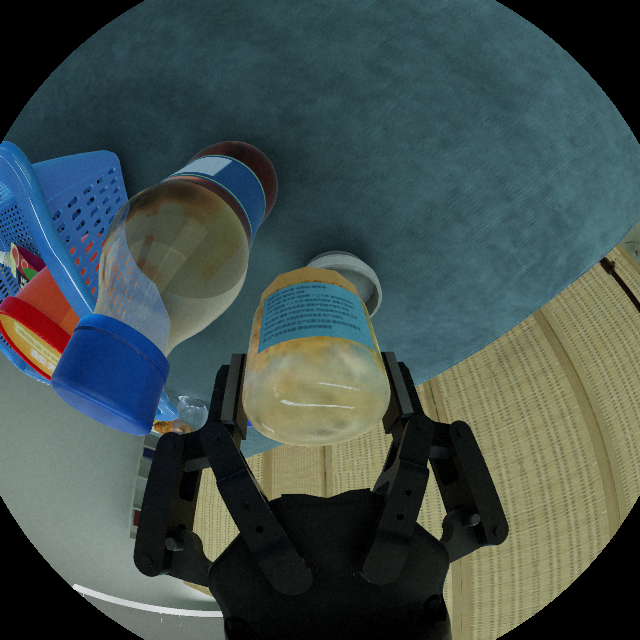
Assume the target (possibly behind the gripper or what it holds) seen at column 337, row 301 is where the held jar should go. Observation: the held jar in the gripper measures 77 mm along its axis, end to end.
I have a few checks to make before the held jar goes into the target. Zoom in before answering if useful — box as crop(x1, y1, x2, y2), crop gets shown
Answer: crop(70, 130, 450, 510)
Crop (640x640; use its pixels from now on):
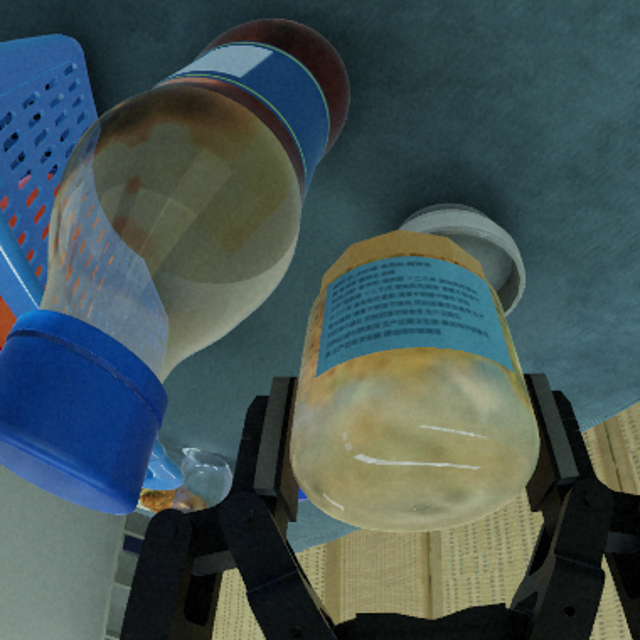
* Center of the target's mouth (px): (451, 289)
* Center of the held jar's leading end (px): (404, 303)
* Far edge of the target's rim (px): (450, 334)
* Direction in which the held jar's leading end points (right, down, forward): [-0.07, -0.68, 0.73]
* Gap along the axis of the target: 32 mm
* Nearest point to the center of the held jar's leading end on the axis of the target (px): (456, 344)
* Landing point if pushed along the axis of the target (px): (405, 248)
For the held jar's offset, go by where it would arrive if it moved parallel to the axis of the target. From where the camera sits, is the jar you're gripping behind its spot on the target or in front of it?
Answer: In front
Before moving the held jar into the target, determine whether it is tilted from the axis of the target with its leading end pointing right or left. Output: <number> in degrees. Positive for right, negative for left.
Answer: -4
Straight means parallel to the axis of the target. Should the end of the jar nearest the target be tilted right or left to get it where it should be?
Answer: right
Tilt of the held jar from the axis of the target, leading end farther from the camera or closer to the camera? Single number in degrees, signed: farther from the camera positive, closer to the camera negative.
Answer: +5
